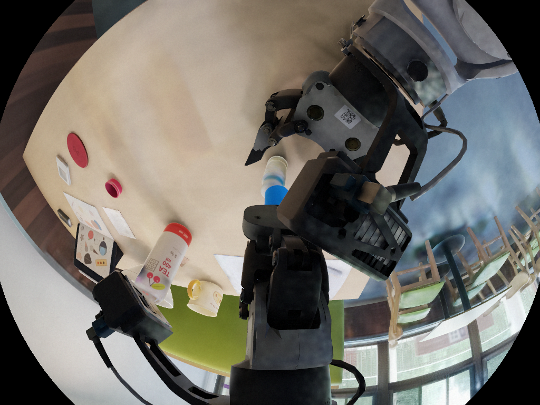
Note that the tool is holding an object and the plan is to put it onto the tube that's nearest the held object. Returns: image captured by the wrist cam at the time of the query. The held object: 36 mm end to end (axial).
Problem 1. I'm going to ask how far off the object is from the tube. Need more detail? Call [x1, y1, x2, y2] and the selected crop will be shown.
[240, 150, 340, 250]
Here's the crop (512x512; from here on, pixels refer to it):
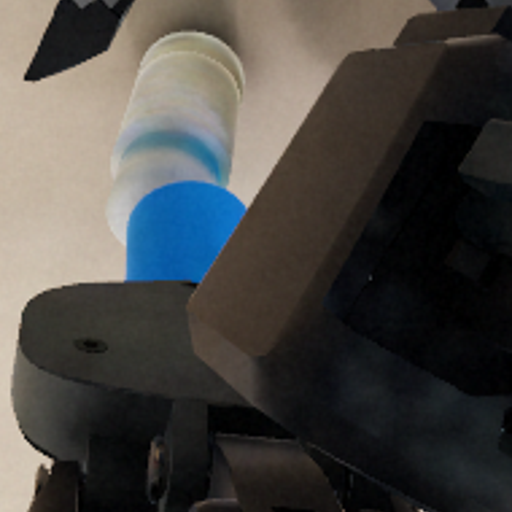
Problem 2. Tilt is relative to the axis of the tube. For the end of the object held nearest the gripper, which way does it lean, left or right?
right
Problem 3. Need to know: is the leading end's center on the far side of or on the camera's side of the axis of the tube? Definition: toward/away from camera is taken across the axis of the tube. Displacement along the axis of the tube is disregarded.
Camera's side
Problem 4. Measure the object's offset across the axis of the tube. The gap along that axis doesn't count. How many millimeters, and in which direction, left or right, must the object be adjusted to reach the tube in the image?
6.5 mm, left
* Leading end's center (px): (189, 230)
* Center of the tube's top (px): (158, 219)
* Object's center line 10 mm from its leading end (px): (190, 264)
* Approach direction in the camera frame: [0.15, -0.64, 0.75]
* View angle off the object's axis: 40°
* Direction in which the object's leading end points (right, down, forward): [0.00, -0.67, 0.74]
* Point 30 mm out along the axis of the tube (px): (134, 321)
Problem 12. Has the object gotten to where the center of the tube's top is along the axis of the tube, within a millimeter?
No
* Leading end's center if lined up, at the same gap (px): (154, 235)
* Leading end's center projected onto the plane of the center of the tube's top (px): (192, 214)
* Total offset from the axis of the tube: 7.2 mm
